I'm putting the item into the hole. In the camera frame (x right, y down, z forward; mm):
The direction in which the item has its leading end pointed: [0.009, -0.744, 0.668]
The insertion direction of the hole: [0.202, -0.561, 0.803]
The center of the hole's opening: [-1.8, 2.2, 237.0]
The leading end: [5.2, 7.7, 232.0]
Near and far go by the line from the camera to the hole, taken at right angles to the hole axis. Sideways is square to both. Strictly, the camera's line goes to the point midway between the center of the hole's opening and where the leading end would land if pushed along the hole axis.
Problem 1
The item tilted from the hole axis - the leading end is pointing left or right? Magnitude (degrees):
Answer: 14 degrees left
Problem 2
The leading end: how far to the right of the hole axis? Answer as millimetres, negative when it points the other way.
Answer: 8
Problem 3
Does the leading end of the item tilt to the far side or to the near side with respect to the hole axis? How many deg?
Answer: 10 degrees to the near side
